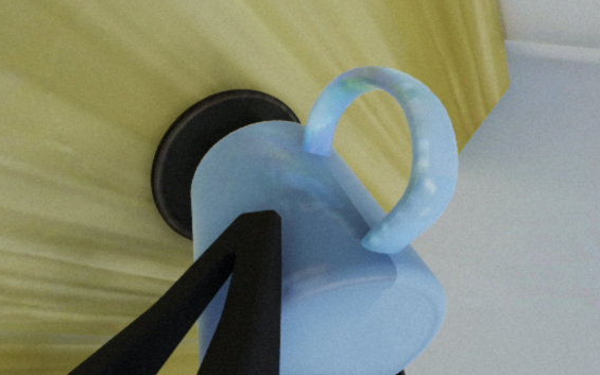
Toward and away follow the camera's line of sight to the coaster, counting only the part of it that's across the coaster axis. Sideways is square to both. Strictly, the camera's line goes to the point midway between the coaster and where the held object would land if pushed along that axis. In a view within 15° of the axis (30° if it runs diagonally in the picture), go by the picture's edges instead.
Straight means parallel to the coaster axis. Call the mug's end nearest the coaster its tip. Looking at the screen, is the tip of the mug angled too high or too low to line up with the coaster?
Too high
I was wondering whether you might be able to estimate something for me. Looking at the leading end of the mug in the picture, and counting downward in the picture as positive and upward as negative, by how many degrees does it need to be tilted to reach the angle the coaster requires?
+17°
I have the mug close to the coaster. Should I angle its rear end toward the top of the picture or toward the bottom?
Top
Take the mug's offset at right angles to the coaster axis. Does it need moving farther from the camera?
Yes.
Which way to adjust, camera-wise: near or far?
Far.
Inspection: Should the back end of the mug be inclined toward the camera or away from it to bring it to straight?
The back end should be inclined 8° away from the camera.
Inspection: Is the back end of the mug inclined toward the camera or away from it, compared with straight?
The back end is inclined 8° toward the camera.
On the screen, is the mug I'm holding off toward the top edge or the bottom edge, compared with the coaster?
top
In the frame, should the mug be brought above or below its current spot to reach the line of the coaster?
Below
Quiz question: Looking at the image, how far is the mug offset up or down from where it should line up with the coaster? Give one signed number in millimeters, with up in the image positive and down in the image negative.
+5 mm
